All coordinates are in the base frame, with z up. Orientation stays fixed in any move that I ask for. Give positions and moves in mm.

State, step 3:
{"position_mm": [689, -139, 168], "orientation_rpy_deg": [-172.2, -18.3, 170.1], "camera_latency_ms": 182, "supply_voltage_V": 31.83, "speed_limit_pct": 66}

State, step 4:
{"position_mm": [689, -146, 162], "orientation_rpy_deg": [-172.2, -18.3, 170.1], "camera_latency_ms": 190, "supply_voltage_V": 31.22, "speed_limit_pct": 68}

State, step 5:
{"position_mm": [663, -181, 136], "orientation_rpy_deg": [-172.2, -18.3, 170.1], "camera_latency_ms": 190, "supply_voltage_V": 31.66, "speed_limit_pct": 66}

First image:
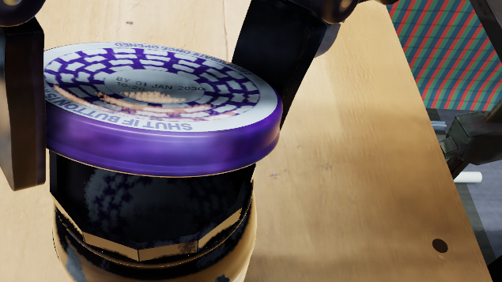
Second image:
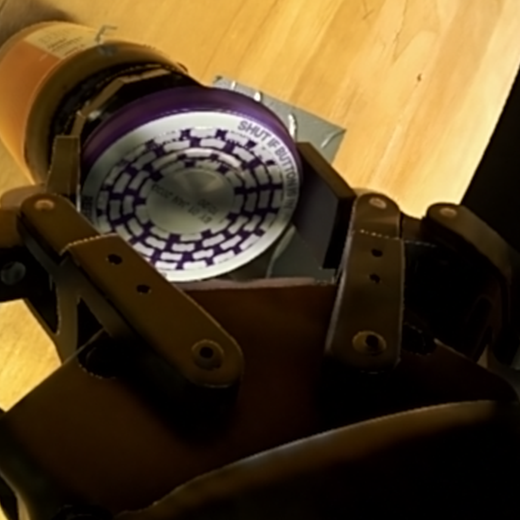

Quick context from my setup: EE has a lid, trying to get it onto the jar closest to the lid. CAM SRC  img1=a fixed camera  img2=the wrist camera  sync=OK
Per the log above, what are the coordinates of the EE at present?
[663, -181, 136]
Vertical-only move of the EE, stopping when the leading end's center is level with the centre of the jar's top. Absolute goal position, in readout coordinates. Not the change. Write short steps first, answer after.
Now at [663, -181, 136]
Move by [0, 0, -19]
x: 663 + 0 = 663
y: -181 + 0 = -181
z: 136 - 19 = 117
Answer: [663, -181, 117]
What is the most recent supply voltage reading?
31.66 V
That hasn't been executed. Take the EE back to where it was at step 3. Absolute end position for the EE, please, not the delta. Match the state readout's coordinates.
[689, -139, 168]
